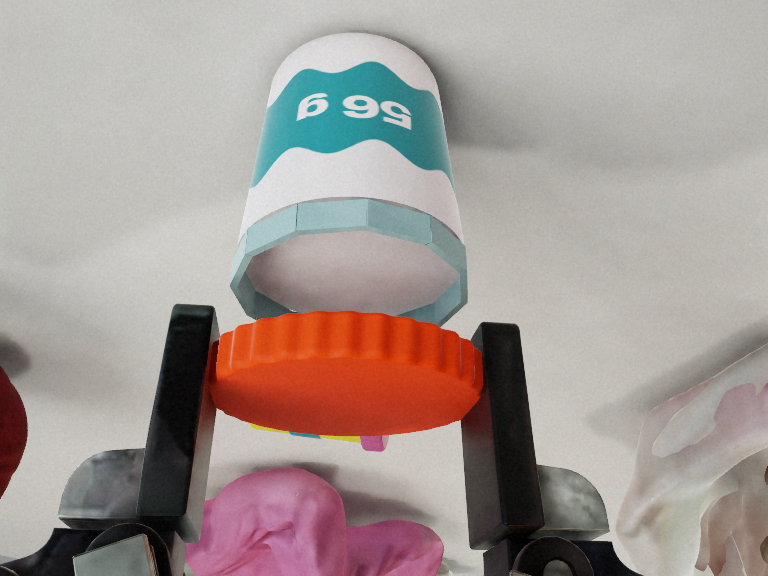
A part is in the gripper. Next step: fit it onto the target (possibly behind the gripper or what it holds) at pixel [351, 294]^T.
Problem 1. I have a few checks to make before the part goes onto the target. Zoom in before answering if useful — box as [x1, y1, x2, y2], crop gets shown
[170, 70, 570, 470]
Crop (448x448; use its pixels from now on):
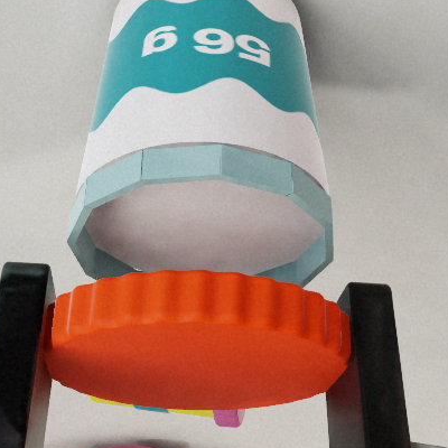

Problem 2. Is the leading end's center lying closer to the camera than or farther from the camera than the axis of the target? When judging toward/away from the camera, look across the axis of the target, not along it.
farther

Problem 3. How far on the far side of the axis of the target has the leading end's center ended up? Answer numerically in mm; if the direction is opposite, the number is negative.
5

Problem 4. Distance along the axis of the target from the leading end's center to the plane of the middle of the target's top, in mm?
12 mm

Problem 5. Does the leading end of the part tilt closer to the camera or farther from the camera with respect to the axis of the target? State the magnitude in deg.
5 deg closer

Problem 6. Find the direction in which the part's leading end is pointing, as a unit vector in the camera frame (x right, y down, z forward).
[0.01, -0.90, 0.43]

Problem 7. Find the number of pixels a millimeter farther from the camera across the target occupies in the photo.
2.9

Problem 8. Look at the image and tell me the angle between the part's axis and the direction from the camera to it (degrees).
71

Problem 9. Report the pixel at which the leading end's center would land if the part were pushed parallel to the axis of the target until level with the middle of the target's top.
(199, 266)

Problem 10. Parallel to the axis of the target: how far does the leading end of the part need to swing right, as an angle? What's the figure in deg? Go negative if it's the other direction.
0

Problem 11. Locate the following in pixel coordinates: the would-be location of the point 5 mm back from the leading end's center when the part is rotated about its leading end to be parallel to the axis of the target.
(197, 356)

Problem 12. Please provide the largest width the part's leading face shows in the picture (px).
310

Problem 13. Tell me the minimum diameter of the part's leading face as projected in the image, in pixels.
105

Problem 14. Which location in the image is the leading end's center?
(197, 329)
